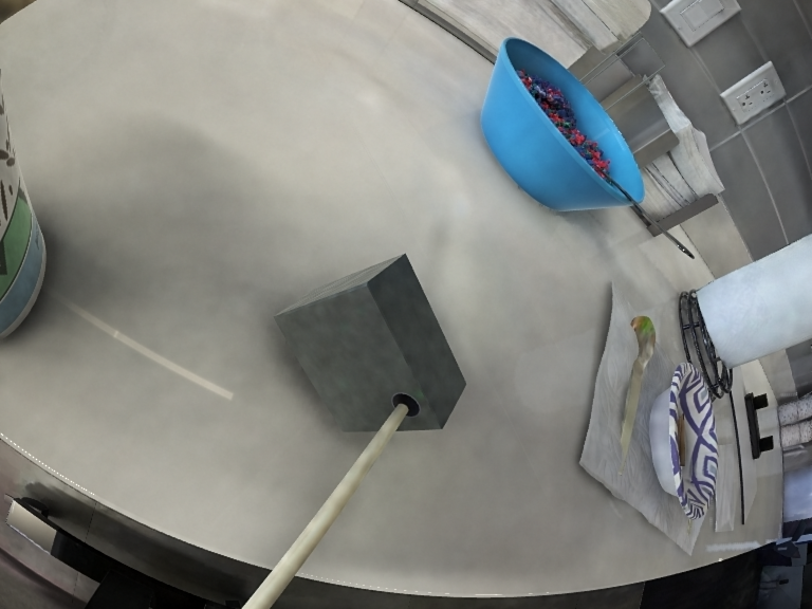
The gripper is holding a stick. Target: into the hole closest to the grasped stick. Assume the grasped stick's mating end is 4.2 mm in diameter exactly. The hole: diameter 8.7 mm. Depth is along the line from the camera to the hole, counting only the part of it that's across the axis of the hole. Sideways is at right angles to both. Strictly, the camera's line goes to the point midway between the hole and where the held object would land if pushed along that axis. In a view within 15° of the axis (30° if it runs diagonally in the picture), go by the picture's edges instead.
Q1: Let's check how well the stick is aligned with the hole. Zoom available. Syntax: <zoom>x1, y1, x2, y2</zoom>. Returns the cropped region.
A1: <zoom>320, 380, 430, 490</zoom>
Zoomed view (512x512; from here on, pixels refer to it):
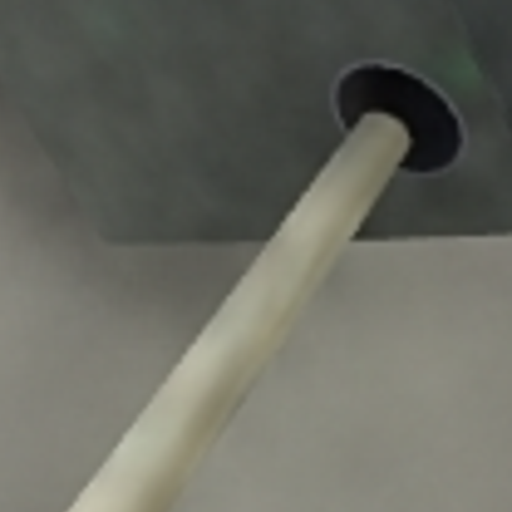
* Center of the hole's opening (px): (398, 119)
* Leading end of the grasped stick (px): (391, 124)
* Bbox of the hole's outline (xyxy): [337, 65, 460, 172]
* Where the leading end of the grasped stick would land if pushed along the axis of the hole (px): (395, 117)
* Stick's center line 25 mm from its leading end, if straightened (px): (188, 408)
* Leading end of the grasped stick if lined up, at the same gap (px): (393, 126)

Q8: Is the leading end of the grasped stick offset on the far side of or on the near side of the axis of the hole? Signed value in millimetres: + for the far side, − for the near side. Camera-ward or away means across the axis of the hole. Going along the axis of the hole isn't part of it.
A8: 0.0

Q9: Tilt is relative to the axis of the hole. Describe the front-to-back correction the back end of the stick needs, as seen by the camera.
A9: Leaning toward the camera

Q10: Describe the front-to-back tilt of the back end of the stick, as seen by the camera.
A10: Leaning away from the camera
